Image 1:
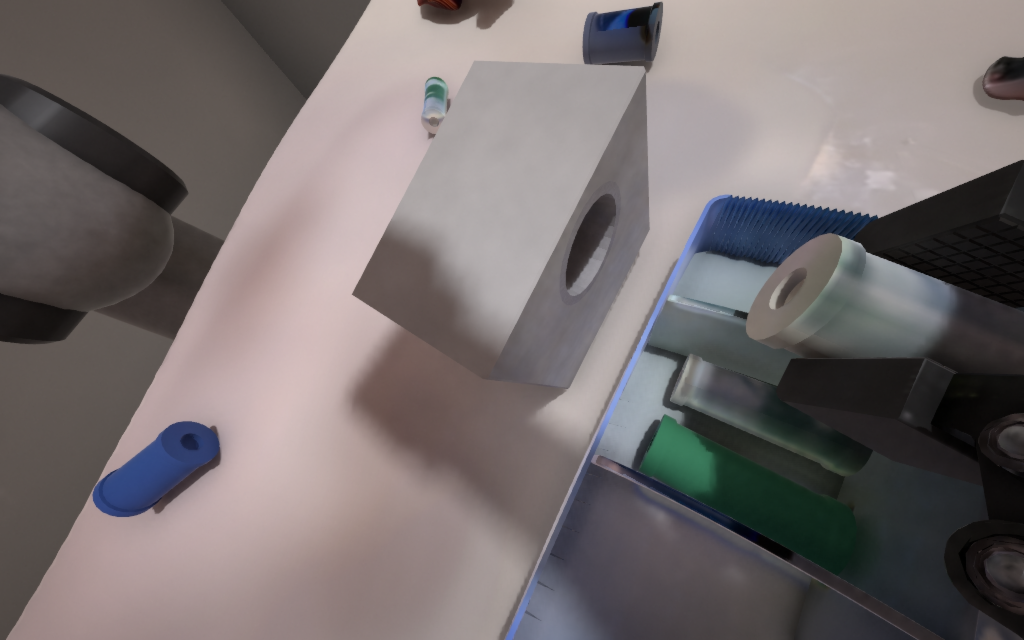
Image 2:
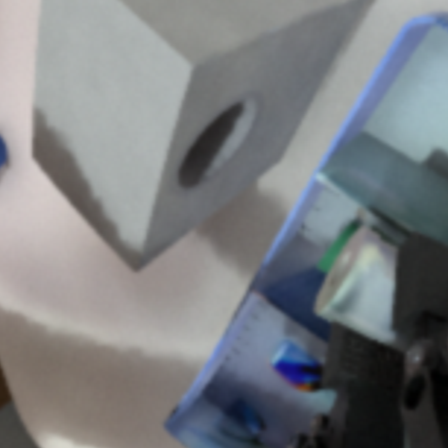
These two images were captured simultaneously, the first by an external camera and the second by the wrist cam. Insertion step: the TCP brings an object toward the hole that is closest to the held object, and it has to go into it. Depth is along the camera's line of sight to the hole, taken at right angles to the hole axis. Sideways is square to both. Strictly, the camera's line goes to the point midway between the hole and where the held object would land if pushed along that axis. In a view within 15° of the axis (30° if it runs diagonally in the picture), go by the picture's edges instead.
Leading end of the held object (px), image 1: (787, 288)
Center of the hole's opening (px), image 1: (592, 247)
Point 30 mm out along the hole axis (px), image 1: (738, 295)
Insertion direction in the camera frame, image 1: [-0.79, -0.40, 0.46]
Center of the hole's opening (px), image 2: (218, 145)
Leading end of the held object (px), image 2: (339, 269)
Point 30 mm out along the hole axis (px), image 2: (330, 239)
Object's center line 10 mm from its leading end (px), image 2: (385, 293)
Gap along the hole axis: 35.2 mm
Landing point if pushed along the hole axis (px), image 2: (201, 152)
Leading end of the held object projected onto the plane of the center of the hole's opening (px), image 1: (590, 230)
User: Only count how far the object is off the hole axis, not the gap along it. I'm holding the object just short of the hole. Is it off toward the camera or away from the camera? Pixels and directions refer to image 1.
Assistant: It's off toward the camera.
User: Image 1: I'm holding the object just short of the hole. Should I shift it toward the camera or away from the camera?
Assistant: I should shift it away from the camera.
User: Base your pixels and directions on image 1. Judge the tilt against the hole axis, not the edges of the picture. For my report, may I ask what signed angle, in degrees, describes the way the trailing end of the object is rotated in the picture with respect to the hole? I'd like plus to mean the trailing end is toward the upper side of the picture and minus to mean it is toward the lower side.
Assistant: -7°
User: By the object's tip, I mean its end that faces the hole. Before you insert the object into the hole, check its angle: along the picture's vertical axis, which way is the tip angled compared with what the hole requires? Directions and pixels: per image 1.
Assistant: Up
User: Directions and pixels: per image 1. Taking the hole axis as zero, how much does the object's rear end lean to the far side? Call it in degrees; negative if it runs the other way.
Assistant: 13
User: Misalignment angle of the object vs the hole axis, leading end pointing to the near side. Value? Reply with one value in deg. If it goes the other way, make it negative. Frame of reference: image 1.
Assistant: 13
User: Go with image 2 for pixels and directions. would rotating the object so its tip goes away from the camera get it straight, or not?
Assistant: yes
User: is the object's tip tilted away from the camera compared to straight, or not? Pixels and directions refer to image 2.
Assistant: no
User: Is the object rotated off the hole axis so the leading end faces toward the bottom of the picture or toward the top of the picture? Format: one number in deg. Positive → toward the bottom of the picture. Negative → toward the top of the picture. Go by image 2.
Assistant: 9
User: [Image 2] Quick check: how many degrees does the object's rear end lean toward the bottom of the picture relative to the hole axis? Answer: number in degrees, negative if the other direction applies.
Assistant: -9
